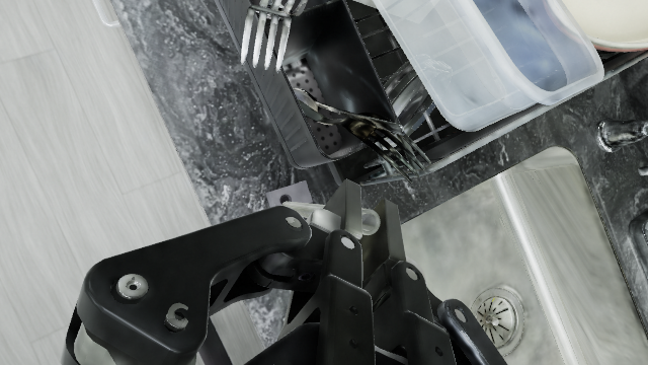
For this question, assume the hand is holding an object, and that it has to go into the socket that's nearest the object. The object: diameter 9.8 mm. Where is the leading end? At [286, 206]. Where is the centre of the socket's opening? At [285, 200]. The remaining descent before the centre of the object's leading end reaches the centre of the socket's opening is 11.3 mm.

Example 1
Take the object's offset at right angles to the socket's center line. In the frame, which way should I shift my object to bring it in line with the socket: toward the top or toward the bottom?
top

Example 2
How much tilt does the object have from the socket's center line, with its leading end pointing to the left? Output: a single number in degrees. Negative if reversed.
-3

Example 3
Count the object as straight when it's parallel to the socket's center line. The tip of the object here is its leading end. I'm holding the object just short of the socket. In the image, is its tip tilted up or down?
Up
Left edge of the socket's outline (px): [279, 200]
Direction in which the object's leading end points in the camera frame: [-0.24, 0.04, 0.97]
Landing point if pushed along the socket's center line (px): [284, 206]
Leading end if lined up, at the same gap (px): [288, 199]
